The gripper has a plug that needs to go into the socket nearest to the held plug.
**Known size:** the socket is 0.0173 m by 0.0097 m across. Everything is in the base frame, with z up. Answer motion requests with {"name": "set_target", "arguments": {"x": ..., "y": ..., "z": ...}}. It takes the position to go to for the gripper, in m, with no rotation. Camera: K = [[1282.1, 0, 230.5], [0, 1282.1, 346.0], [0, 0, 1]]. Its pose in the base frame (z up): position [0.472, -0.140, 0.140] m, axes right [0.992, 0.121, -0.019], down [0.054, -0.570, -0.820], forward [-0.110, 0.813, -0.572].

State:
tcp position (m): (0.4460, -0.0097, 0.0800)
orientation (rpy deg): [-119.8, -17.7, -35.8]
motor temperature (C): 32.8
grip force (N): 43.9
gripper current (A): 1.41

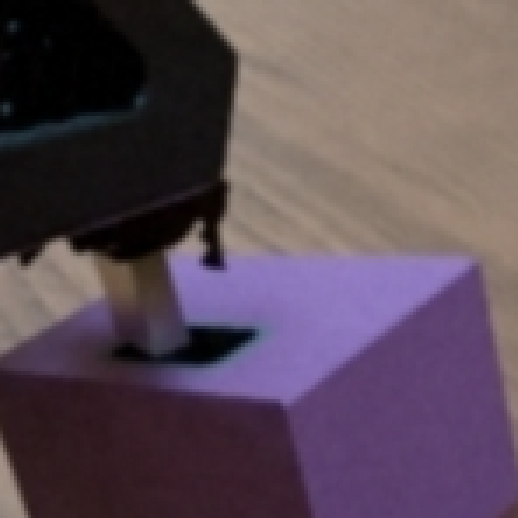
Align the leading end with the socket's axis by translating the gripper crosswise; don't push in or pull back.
{"name": "set_target", "arguments": {"x": 0.4491, "y": -0.0094, "z": 0.0808}}

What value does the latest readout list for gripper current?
1.41 A

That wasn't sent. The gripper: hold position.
{"name": "set_target", "arguments": {"x": 0.4460, "y": -0.0097, "z": 0.0800}}
